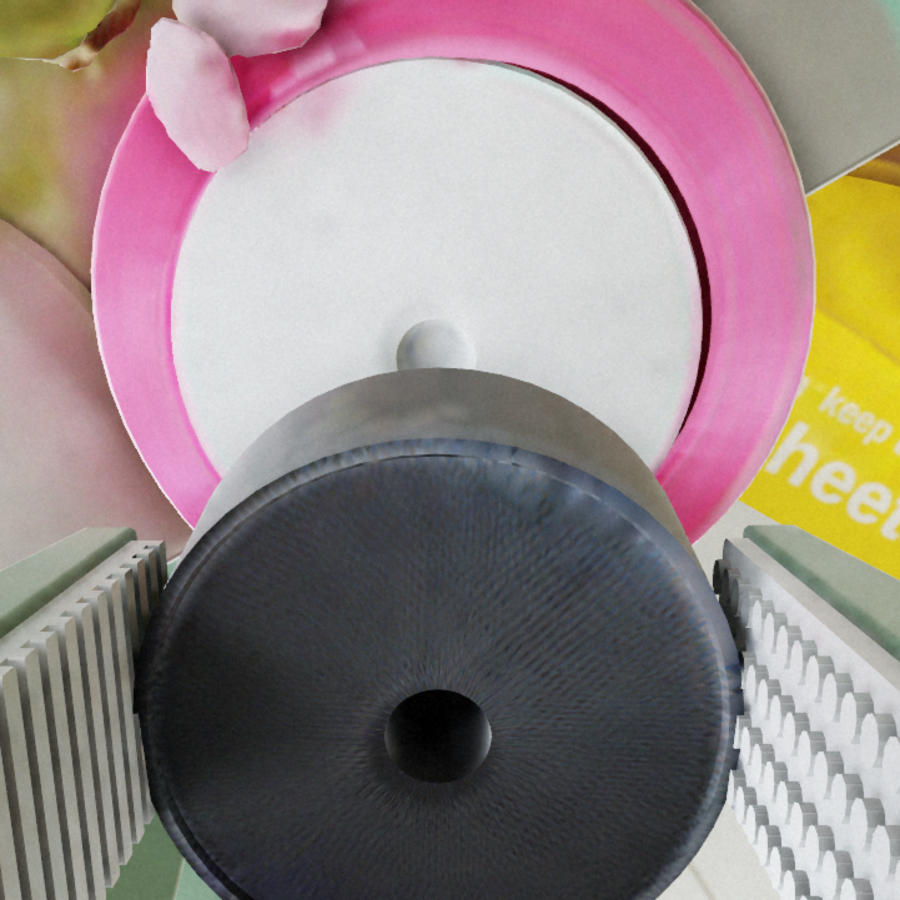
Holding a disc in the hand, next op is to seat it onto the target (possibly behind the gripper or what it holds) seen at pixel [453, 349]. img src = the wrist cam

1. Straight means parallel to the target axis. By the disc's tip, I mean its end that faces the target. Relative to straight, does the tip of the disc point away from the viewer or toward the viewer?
away
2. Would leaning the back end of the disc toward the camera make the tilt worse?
Yes
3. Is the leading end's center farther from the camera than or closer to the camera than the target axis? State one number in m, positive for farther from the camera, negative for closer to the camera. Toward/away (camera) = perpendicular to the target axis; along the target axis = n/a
+0.0159
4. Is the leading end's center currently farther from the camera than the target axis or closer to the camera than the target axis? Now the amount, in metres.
0.0159 m farther
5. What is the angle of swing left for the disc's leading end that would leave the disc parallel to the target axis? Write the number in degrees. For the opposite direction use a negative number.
0
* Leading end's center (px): [439, 631]
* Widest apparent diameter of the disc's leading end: 514 px
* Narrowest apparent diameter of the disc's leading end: 475 px
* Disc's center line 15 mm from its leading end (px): [438, 699]
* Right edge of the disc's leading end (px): [695, 632]
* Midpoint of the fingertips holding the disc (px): [439, 651]
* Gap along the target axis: 0.0330 m
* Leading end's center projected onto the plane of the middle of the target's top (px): [440, 481]
